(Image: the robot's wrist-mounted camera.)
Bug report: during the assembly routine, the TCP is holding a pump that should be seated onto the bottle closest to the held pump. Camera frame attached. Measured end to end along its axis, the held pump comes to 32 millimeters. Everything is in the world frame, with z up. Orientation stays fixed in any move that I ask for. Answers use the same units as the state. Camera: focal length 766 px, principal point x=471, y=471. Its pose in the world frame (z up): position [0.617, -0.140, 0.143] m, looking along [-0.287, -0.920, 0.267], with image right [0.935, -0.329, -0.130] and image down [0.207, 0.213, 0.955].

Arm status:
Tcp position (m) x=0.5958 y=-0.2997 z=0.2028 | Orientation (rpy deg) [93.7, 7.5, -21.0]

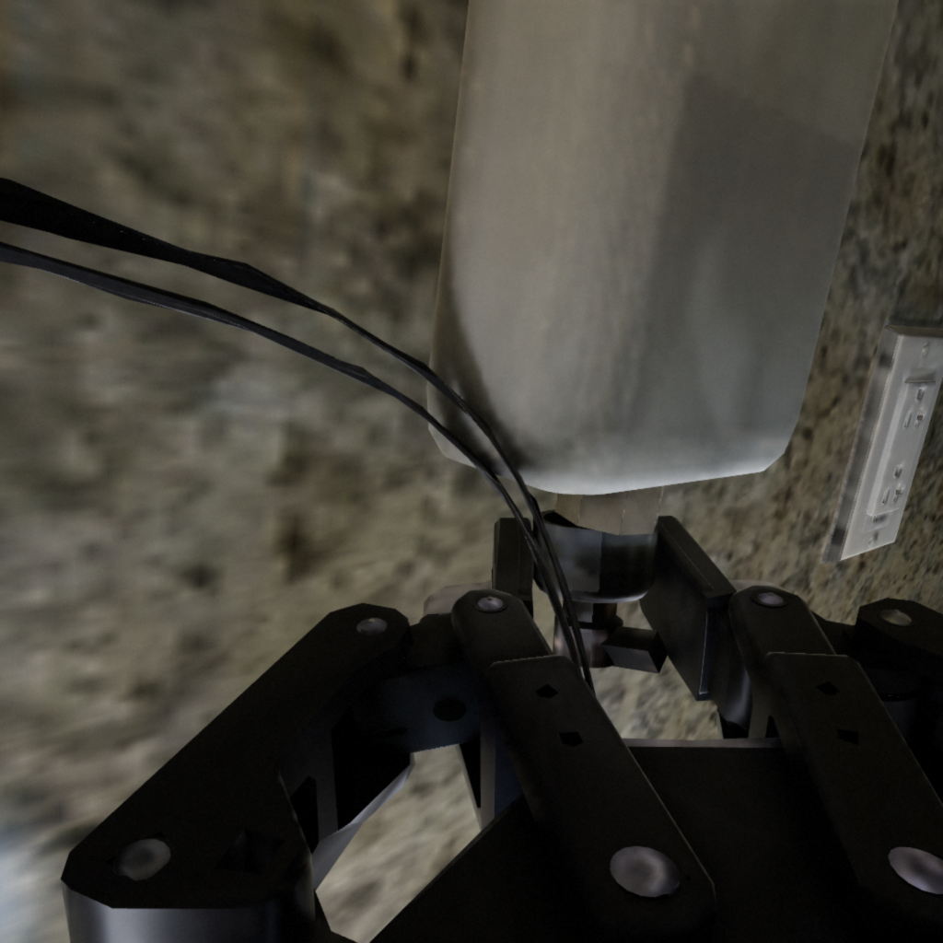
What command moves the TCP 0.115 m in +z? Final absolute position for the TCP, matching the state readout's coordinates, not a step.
x=0.5958 y=-0.2997 z=0.3178
